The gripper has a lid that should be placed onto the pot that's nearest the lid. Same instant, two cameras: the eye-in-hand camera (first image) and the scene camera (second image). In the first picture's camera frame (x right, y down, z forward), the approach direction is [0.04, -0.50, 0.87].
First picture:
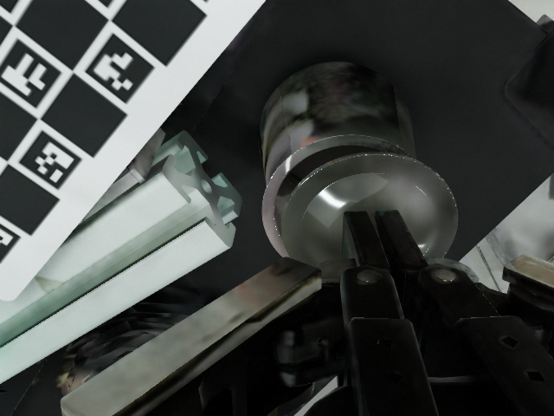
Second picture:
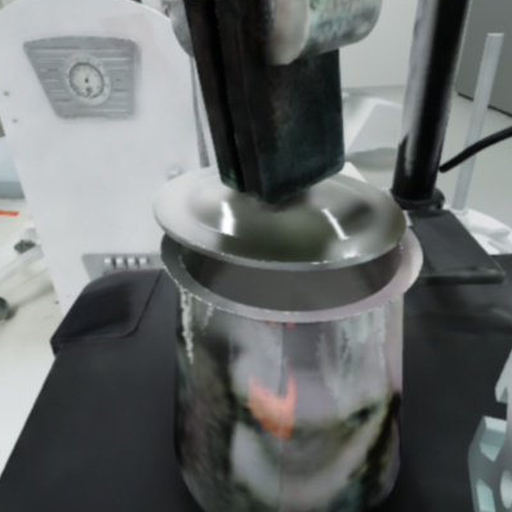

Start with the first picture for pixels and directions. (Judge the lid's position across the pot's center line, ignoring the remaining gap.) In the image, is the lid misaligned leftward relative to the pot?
No

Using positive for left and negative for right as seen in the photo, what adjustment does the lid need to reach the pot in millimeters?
+5.9 mm

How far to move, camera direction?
3.8 mm toward the camera.

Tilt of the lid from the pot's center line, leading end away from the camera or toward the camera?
Toward

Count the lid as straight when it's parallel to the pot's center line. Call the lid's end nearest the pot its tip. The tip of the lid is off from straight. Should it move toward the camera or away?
away

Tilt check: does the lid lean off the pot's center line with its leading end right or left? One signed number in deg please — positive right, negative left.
1
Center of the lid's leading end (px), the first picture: (368, 226)
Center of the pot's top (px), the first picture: (346, 214)
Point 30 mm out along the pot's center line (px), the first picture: (354, 269)
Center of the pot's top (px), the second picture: (288, 234)
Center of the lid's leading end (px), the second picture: (277, 206)
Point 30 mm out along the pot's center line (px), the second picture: (291, 92)
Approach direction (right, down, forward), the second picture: [0.02, 0.87, 0.50]
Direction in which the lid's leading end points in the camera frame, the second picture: [-0.05, 0.89, 0.45]
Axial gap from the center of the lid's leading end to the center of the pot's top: 3.6 mm
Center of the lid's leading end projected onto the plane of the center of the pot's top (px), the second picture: (277, 220)
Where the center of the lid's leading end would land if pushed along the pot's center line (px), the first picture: (366, 220)
